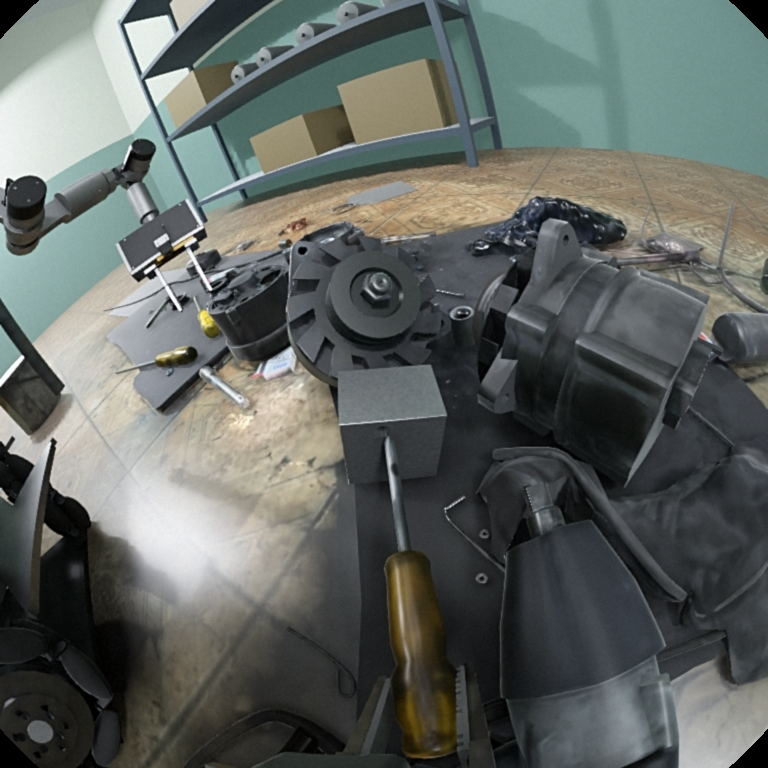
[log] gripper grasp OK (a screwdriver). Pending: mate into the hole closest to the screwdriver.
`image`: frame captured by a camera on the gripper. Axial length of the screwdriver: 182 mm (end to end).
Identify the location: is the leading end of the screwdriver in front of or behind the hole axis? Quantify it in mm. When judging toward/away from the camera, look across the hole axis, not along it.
0 mm

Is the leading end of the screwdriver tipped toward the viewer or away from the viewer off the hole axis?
away

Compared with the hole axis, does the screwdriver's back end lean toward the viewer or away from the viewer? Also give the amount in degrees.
4.6° toward

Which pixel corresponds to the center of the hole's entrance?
(382, 431)

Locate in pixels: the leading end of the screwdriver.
(388, 433)

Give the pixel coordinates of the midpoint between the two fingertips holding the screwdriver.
(427, 682)

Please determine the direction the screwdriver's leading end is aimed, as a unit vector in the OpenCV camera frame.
[-0.09, -0.60, 0.79]

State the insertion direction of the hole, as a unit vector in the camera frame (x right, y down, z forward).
[-0.11, -0.66, 0.74]

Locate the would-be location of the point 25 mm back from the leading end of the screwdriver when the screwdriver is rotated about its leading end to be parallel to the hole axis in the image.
(392, 465)

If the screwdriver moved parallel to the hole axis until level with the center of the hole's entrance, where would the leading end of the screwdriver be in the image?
(387, 431)

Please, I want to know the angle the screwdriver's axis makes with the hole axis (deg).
4.6
